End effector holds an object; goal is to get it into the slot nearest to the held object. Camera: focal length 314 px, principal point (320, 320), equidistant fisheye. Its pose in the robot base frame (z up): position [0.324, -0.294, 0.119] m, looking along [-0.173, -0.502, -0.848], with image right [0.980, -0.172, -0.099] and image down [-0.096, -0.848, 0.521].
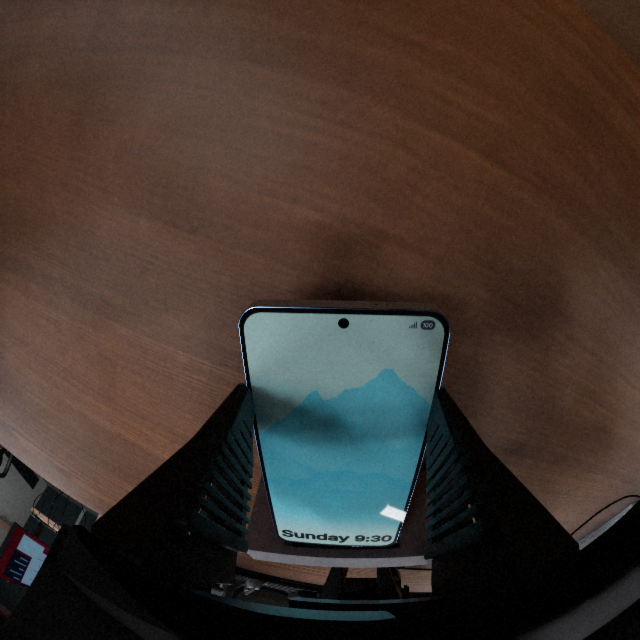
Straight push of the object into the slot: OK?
No. Swing the object's rear end 12° left and 6° to the near side, pivoting on its leading end. Shift the object 2.9 mm right and 1.2 mm to the far side. Then slide it straight in.
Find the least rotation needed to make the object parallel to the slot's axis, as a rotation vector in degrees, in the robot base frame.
[10, 0, 8]
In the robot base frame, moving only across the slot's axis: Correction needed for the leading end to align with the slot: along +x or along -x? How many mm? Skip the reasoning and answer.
2.2 mm +x
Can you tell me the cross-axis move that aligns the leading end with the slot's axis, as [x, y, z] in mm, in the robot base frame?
[2.2, 0.0, -2.3]
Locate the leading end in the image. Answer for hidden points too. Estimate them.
(335, 541)
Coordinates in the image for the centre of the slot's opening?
(341, 541)
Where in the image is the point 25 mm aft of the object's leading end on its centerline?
(337, 520)
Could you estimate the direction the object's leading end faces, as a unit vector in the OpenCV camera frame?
[0.01, 0.93, 0.37]
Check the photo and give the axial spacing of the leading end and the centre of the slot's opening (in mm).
8.4
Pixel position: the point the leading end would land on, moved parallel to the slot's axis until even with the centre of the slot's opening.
(337, 545)
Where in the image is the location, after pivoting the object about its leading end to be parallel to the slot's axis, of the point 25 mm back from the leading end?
(329, 527)
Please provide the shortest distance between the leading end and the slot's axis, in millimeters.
3.2
